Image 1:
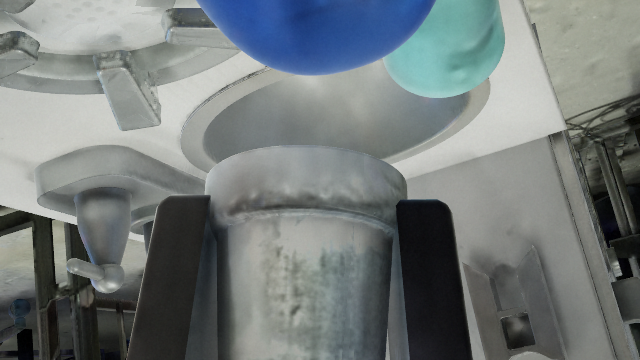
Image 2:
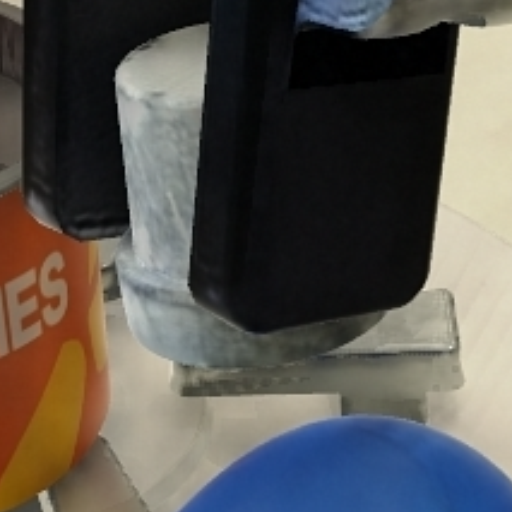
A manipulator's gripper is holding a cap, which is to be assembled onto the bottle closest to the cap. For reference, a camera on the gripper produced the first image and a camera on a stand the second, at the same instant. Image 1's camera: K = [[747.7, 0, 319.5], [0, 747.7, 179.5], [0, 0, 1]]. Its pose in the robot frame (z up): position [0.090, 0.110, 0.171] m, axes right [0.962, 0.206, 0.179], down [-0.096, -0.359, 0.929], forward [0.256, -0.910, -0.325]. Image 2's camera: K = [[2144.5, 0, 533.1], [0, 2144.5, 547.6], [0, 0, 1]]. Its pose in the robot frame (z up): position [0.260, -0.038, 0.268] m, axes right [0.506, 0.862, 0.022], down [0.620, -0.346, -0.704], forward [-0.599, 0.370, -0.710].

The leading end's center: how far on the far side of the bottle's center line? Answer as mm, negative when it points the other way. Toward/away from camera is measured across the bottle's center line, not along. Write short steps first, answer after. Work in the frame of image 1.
Image 1: leading end at (306, 185), bottle at (337, 43)
Image 2: leading end at (263, 303), bottle at (337, 475)
Let g be the gap along the axis, d the offset away from image 1's camera, and s the offset to the right in image 1
s ≈ -7.5 mm
In image 1 it looks 16.5 mm out along the axis: 0.88 g + 0.48 d + 0.02 s = 16.5
In image 2 it looks 16.5 mm out along the axis: 0.73 g - 0.45 d - 0.51 s = 16.5
Solving: g = 18.2 mm, d = 1.3 mm
So: 1.3
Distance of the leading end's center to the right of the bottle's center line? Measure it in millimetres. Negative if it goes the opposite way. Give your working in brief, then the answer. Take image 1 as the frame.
Leading end at (306, 185), bottle at (337, 43)
Gap along the axis ≈ 18.2 mm
Pushed straight on, it lands at (283, 59)
Its miss has a component of 55.8 px left
Scale that way ≈ 7.44 px/mm
Offset = 55.8 / 7.44 = 7.5 mm
So: -7.5
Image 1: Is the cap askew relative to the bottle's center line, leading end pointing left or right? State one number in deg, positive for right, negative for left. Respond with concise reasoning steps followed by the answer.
Leading end at (306, 185)
20 mm back along its center line: (302, 343)
If it were straight, that would be at (335, 342)
The difference has a component of 32.7 px left
At about 8.46 px/mm, that's 32.7 / 8.46 = 3.9 mm
Its tail end leans asin(3.9 / 20) = 11° that way, so its leading end points right
So: 11
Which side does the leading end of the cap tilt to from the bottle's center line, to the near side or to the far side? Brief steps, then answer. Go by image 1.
If it were straight, the cap would be seen about 71° from end-on
It's seen about 68° from end-on
Its tail end leans 71 - 68 = 3° to the near side, so its leading end points to the far side
So: far side
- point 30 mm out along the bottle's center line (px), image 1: (383, 260)
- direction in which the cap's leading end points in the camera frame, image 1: [0.02, -0.93, 0.38]
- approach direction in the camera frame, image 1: [-0.18, -0.93, 0.33]
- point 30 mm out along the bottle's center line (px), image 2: (323, 229)
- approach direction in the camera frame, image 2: [-0.02, 0.70, 0.71]
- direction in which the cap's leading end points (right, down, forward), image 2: [0.08, 0.82, 0.57]
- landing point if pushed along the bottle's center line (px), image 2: (276, 446)
